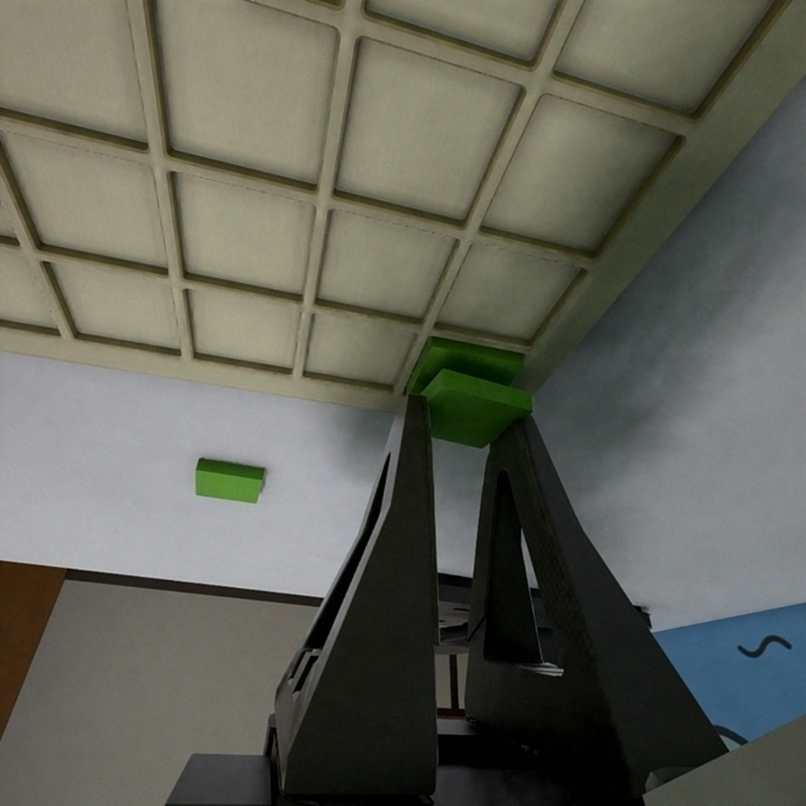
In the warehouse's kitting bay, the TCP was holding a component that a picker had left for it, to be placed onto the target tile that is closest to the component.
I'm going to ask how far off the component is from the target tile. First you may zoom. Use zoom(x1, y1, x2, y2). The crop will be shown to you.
zoom(360, 280, 560, 480)
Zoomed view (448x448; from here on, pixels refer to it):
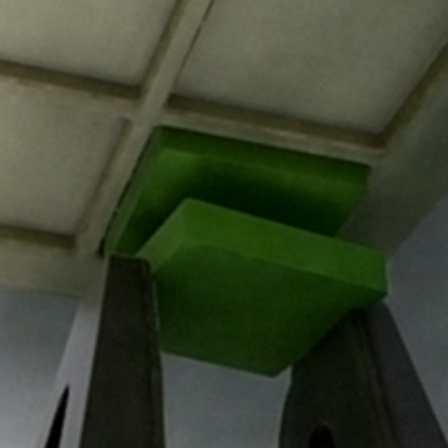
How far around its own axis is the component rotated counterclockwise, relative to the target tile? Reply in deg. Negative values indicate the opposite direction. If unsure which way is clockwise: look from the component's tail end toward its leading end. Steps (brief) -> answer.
Across its leading end, its midline runs from (137, 251) to (325, 300)
Matched to the target tile, that would run from (132, 258) to (332, 294)
So it's rolled about 8° clockwise
Final answer: -8
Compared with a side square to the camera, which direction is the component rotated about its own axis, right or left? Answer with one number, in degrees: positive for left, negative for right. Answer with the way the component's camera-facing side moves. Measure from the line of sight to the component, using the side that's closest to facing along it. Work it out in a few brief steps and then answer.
Across its leading end, its midline runs from (137, 251) to (325, 300)
Square to the camera, that would run from (128, 278) to (343, 274)
So it's rolled about 29° right
Final answer: -29
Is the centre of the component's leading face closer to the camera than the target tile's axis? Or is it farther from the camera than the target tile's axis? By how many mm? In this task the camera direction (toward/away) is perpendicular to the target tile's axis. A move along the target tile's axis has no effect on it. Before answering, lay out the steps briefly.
Leading end at (234, 276), target tile at (229, 233)
Gap along the axis ≈ 6.4 mm
Pushed straight on, it lands at (231, 233)
Its miss has a component of 0.2 px closer to the camera
Scale that way ≈ 4.93 px/mm
Offset = 0.2 / 4.93 = 0.0 mm
Final answer: 0.0 mm
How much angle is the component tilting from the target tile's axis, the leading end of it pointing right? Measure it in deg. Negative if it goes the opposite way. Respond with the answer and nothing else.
2
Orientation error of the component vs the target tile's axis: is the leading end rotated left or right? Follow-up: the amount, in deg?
2° right
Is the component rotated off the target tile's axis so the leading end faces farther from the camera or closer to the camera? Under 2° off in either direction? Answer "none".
closer
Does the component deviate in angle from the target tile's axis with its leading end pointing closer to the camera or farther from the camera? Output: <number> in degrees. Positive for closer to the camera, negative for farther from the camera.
4
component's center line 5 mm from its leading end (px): (235, 314)
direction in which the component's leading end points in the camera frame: [0.05, -0.86, 0.50]
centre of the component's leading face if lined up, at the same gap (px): (232, 277)
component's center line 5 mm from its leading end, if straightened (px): (236, 312)
